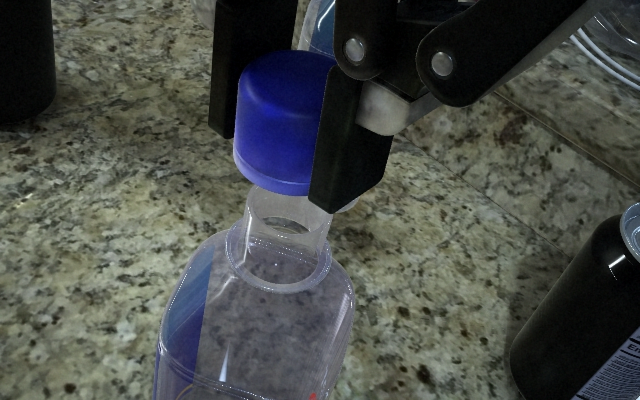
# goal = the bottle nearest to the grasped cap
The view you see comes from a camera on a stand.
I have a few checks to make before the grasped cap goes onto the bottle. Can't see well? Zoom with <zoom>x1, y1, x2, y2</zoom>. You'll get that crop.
<zoom>110, 20, 420, 330</zoom>
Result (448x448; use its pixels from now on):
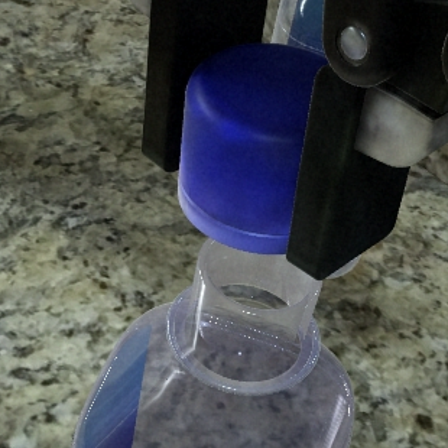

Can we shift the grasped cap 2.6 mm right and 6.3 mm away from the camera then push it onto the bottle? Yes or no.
No. Tilt the grasped cap's top 5 deg right, pivoting on its bottom. Then make that move, and slide it straight on.
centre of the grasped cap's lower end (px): (264, 197)
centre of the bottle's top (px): (260, 268)
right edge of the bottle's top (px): (323, 284)
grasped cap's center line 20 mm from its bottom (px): (277, 102)
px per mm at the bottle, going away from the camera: 3.5
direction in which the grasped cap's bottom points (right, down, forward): [-0.13, 0.73, 0.67]
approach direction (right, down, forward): [-0.21, 0.69, 0.69]
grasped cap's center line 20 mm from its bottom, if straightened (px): (287, 106)
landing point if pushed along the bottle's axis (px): (242, 287)
